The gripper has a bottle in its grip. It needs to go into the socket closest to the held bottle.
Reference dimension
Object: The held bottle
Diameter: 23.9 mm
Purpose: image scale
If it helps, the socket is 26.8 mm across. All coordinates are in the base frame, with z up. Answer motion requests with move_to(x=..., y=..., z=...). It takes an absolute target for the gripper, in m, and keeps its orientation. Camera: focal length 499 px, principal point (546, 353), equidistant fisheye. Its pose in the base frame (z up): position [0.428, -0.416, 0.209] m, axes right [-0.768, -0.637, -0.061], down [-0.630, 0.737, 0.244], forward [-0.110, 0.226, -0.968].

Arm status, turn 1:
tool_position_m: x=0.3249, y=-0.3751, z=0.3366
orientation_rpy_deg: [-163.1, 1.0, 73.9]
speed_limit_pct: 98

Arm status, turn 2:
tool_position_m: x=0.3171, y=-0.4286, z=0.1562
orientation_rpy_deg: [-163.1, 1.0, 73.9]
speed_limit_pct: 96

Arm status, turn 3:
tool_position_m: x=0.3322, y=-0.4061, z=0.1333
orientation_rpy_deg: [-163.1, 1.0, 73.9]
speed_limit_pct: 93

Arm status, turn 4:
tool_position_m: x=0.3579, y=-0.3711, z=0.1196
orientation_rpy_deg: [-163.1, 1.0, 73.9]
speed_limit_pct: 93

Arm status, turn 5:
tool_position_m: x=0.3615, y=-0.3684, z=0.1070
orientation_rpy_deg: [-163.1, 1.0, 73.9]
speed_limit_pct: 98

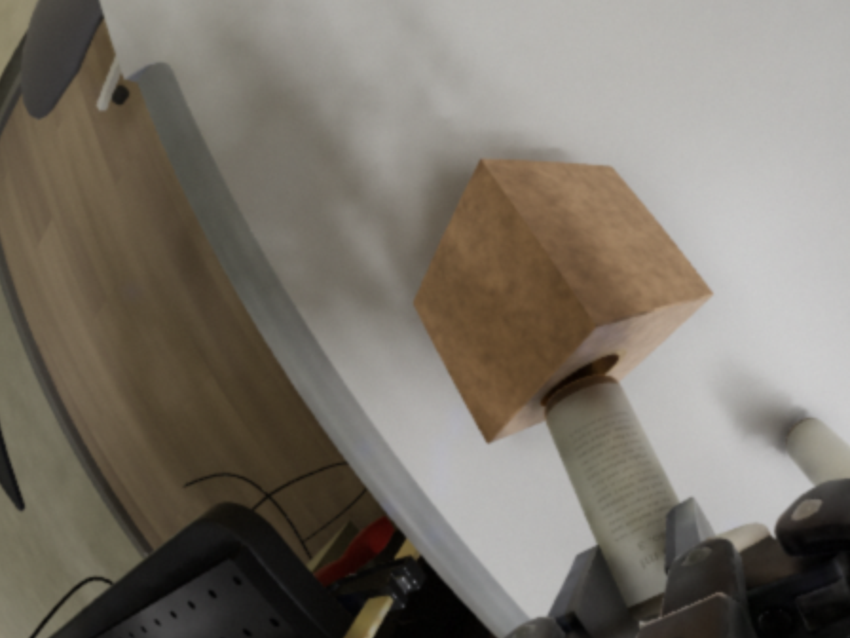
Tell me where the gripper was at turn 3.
x=0.3322, y=-0.4061, z=0.1333
